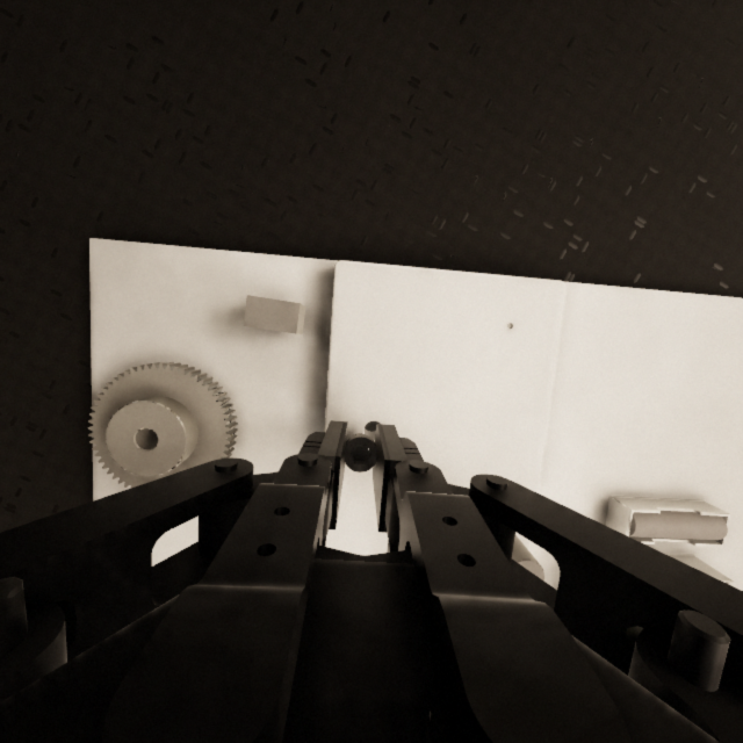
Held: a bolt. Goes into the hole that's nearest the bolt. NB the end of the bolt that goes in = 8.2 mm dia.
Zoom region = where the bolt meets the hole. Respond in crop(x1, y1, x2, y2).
crop(300, 370, 420, 490)
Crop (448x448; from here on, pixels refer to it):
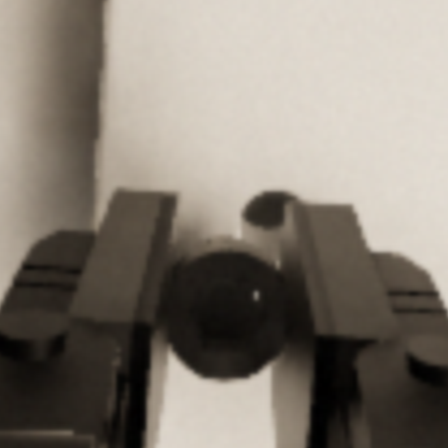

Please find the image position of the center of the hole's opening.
[275, 226]

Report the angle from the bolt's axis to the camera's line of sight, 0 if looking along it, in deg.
9

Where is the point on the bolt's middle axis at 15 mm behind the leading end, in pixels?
[224, 291]

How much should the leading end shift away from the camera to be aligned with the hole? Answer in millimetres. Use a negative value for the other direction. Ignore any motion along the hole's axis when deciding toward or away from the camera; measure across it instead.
-3.0

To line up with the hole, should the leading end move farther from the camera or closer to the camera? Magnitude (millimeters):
3.0 mm closer

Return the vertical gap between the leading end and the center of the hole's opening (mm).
4.2

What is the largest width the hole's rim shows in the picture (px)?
73

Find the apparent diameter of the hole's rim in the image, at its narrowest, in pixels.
70

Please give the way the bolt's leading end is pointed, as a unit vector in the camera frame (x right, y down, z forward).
[-0.06, 0.06, 1.00]

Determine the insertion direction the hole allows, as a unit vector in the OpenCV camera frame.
[-0.06, -0.11, 0.99]

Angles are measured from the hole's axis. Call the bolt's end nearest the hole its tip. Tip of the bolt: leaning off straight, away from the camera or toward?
Away

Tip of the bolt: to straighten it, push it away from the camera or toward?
Toward

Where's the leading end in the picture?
[221, 269]

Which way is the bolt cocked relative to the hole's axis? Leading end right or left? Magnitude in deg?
1 deg left

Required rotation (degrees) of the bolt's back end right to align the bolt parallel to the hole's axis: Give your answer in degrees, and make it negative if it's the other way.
-1

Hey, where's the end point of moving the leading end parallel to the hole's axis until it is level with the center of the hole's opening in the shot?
[220, 258]
